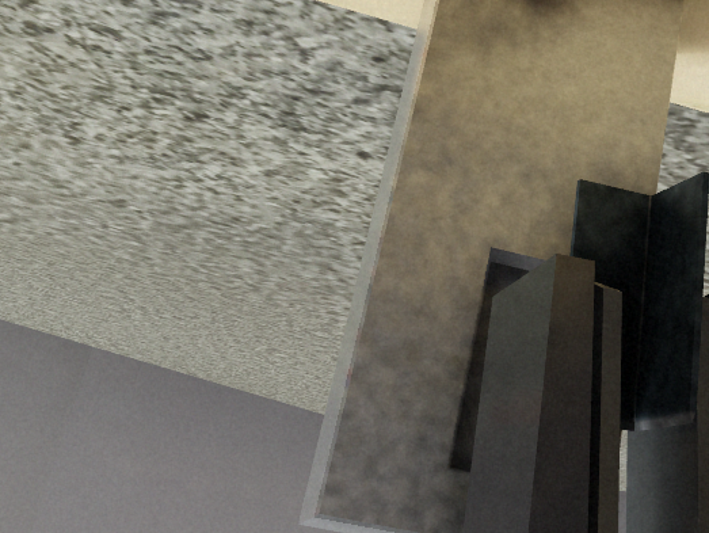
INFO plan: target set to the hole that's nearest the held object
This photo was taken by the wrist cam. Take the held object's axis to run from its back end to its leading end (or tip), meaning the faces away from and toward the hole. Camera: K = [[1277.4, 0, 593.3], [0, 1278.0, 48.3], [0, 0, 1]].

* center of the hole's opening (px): x=517, y=364
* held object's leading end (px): x=606, y=303
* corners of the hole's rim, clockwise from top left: x=490, y=247, x=582, y=268, x=546, y=487, x=447, y=468
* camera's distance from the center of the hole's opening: 16.9 cm
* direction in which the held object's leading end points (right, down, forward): [-0.44, 0.32, 0.84]
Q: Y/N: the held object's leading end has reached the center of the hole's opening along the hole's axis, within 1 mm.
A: no
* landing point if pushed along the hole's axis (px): x=526, y=354
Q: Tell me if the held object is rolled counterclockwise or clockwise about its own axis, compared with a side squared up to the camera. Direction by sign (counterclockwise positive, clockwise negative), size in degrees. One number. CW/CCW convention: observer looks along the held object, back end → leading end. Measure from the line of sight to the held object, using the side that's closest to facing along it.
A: -26
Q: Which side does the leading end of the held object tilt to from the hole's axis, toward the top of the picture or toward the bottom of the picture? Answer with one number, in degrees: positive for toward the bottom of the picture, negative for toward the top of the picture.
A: -1
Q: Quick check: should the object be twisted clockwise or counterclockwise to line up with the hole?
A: clockwise
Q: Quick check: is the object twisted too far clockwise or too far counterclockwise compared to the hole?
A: counterclockwise
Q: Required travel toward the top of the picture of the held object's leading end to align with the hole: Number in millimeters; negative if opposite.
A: -1.2
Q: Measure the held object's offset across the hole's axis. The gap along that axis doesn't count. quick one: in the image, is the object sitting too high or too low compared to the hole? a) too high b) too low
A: a
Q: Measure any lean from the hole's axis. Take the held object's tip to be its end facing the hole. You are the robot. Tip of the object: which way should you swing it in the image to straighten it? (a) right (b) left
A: a
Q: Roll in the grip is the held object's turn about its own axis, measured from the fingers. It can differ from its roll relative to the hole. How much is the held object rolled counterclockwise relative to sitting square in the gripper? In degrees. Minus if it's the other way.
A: -1
